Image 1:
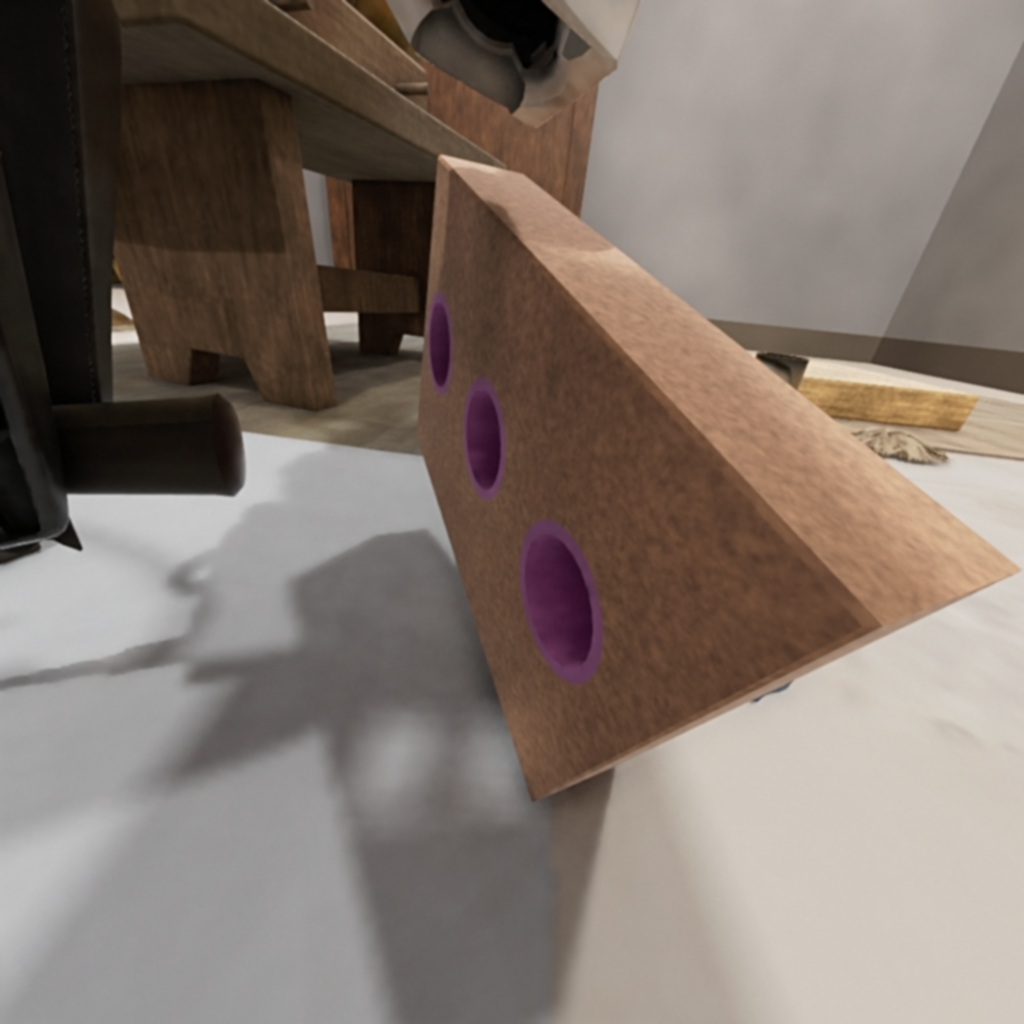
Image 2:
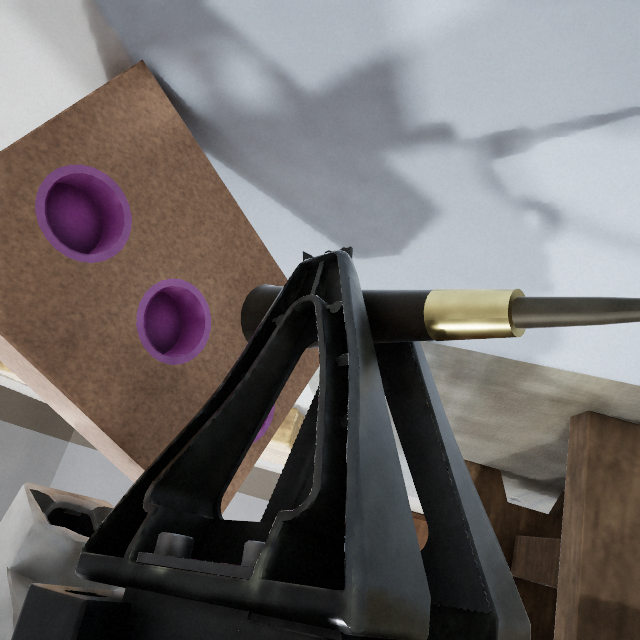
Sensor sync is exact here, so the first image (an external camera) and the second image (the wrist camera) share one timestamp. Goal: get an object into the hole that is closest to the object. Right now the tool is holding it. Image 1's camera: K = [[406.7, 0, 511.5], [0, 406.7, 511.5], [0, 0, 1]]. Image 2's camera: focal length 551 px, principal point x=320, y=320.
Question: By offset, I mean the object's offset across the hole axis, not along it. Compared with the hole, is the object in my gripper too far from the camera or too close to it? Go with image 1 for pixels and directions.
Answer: It's too close to the camera.
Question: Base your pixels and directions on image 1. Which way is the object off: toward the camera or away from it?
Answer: Toward the camera, 4.3 mm.
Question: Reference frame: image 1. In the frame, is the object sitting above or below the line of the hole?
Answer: Above
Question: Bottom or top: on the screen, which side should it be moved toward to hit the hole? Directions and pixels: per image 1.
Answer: bottom
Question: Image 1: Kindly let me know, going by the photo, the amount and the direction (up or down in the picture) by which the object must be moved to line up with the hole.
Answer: Down, 1.0 mm
